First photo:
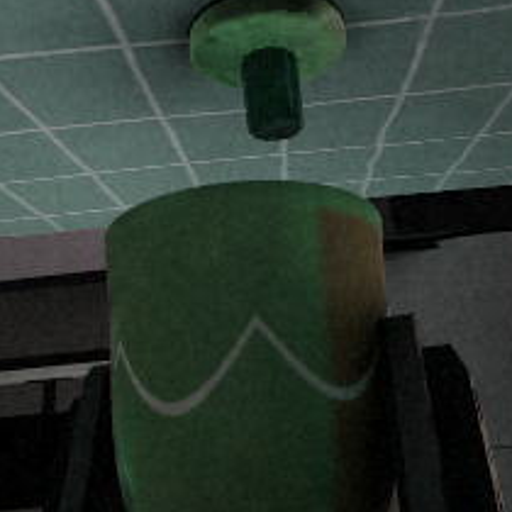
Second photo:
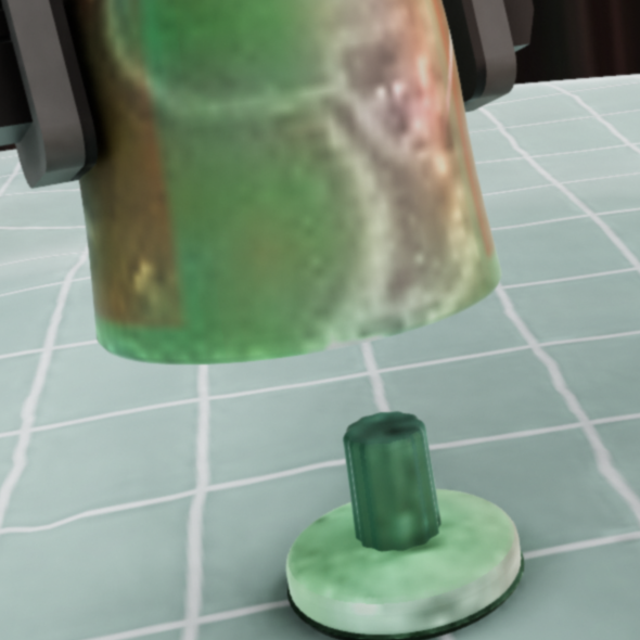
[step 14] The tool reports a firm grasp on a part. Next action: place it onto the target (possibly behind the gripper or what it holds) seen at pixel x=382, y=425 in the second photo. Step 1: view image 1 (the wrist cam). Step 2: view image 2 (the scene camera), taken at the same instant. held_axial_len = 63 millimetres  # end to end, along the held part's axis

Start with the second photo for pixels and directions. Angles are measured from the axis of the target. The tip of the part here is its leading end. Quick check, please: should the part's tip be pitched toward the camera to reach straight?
No
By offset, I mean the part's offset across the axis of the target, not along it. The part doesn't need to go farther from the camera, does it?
Yes, it does.
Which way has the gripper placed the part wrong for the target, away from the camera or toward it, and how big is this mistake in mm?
Toward the camera, 2.6 mm.
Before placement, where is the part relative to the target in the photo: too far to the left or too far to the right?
It's too far to the left.
